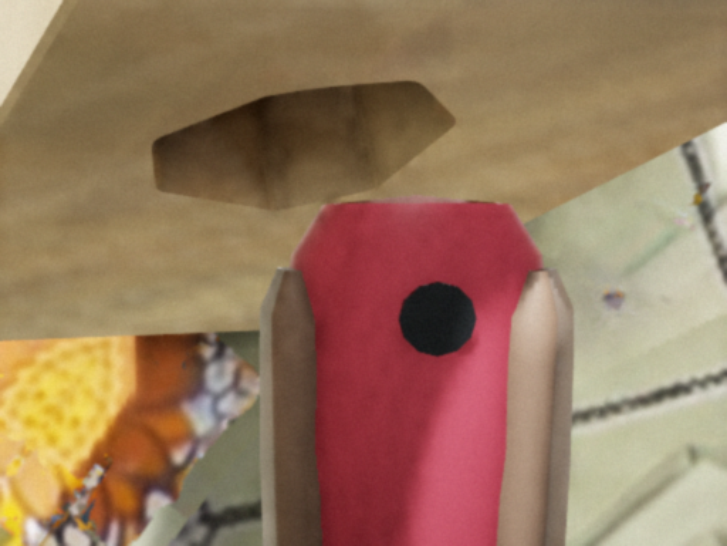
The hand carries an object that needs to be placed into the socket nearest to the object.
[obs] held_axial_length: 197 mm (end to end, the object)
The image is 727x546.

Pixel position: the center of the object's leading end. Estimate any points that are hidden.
[416, 195]
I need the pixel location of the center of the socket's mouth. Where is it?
[303, 153]
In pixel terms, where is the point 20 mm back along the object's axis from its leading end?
[414, 403]
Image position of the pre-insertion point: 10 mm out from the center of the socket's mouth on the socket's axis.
[318, 233]
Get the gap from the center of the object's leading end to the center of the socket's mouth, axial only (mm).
13.3
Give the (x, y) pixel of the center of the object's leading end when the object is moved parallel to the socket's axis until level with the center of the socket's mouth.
[389, 71]
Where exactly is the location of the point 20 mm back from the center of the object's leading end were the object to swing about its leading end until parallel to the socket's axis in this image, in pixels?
[463, 401]
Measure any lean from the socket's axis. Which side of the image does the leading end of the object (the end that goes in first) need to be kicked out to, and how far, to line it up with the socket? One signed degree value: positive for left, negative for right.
12°
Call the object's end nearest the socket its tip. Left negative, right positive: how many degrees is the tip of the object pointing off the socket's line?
12°
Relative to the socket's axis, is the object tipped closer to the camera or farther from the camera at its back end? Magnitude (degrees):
17° farther
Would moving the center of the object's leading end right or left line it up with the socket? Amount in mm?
10.8 mm left
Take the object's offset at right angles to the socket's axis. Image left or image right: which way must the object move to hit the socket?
Image left
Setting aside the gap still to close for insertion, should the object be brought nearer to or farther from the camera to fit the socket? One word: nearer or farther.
farther
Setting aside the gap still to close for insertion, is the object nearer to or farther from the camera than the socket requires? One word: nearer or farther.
nearer
